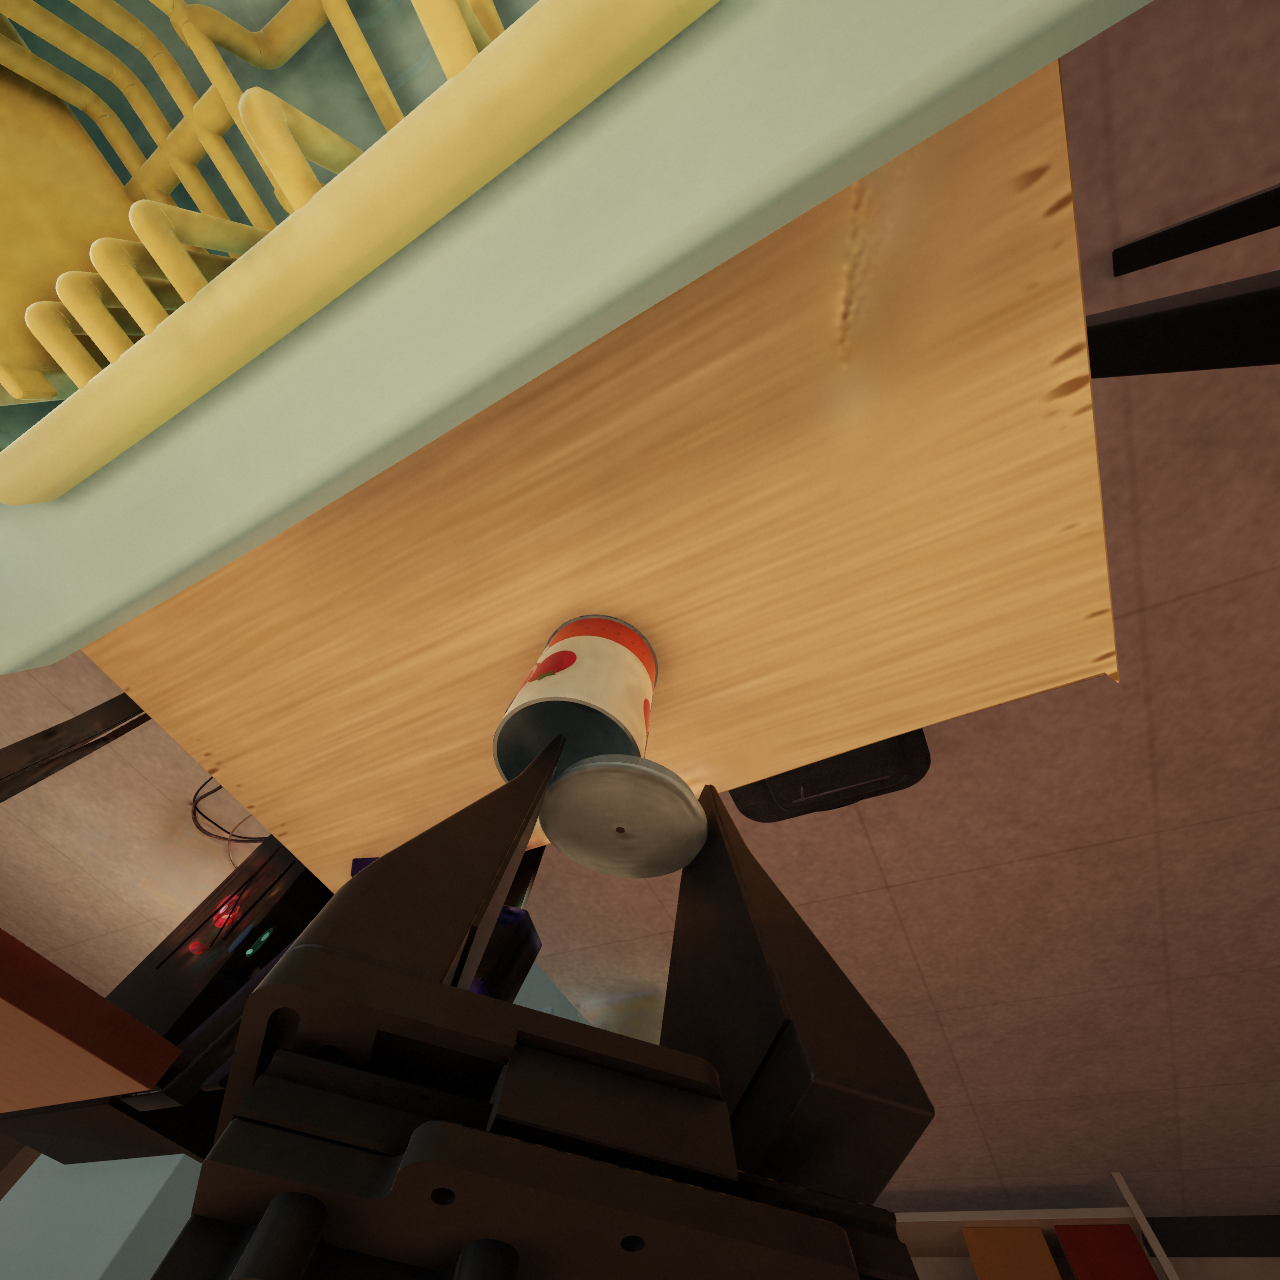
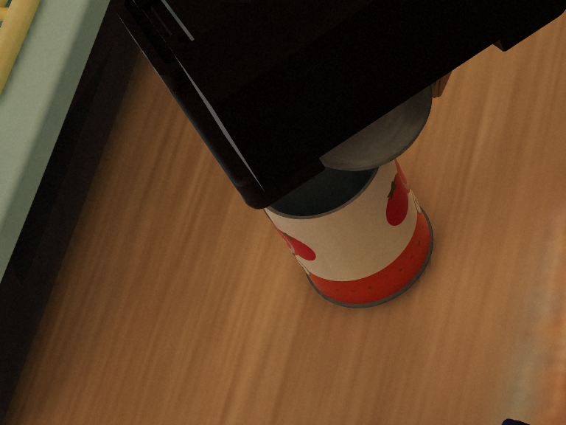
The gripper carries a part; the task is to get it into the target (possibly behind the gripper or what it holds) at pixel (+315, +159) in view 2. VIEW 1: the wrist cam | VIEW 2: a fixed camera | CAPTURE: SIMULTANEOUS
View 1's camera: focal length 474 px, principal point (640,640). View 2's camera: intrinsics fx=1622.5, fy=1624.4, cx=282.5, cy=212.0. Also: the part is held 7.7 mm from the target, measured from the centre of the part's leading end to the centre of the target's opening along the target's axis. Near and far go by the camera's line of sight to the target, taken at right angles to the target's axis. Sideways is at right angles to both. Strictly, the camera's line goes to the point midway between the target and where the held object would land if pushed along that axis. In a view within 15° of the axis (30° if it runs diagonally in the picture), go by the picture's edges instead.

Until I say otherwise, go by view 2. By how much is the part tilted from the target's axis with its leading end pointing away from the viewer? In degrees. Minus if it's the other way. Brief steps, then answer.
Leading end at (362,113)
10 mm back along its center line: (355,96)
If it were straight, that would be at (353,94)
The difference has a component of 2.5 px toward the viewer
At about 2.48 px/mm, that's 2.5 / 2.48 = 1.0 mm
Its tail end leans asin(1.0 / 10) = 6° that way, so its leading end points away from the viewer
Answer: 6
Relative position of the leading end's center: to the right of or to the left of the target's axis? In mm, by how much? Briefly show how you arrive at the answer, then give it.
Leading end at (362,113), target at (315,159)
Gap along the axis ≈ 7.7 mm
Pushed straight in, it lands at (370,127)
Its miss has a component of 63.1 px to the right
Scale that way ≈ 3.18 px/mm
Offset = 63.1 / 3.18 = 19.8 mm
Answer: right, 19.8 mm
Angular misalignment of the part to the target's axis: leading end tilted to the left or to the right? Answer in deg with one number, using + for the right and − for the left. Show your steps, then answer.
Leading end at (362,113)
10 mm back along its center line: (355,96)
If it were straight, that would be at (353,94)
The difference has a component of 0.8 px to the right
At about 3.27 px/mm, that's 0.8 / 3.27 = 0.2 mm
Its tail end leans asin(0.2 / 10) = 1° that way, so its leading end points to the left
Answer: -1
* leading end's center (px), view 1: (625,806)
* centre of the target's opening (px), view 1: (566,761)
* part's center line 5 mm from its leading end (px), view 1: (622,821)
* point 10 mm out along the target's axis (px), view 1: (557,785)
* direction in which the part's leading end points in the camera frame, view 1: [0.12, -0.52, 0.84]
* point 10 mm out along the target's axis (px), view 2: (305,141)
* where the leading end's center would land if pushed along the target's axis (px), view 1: (628,787)
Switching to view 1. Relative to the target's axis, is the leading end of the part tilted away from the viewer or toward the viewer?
toward
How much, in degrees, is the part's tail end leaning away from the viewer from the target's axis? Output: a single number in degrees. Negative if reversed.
6
